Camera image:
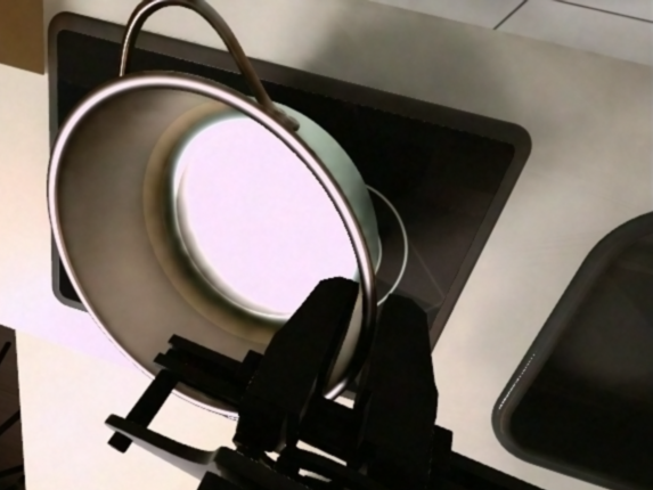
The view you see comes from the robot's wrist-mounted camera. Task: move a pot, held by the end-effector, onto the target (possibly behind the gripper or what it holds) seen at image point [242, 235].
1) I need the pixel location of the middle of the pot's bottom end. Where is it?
(258, 232)

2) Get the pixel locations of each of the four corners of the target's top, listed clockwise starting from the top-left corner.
(55, 26), (519, 144), (394, 406), (58, 296)

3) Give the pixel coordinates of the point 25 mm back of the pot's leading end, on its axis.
(230, 253)

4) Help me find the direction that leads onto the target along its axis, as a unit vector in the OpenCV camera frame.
[0.18, -0.33, 0.93]

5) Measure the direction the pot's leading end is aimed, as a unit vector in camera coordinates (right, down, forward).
[0.37, -0.44, 0.82]

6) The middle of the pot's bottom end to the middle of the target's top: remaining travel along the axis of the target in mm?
54.5 mm

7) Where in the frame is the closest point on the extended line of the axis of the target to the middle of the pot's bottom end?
(208, 260)

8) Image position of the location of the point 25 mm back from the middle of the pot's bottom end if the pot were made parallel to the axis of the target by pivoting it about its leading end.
(241, 246)

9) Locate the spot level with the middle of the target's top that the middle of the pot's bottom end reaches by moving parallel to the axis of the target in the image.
(281, 213)

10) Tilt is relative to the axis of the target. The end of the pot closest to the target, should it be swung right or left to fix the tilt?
It should be swung left.

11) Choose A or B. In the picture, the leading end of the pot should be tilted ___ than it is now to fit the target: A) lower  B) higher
A

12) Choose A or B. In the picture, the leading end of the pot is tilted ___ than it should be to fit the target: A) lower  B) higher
B

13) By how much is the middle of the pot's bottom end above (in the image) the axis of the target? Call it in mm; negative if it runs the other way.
14.7
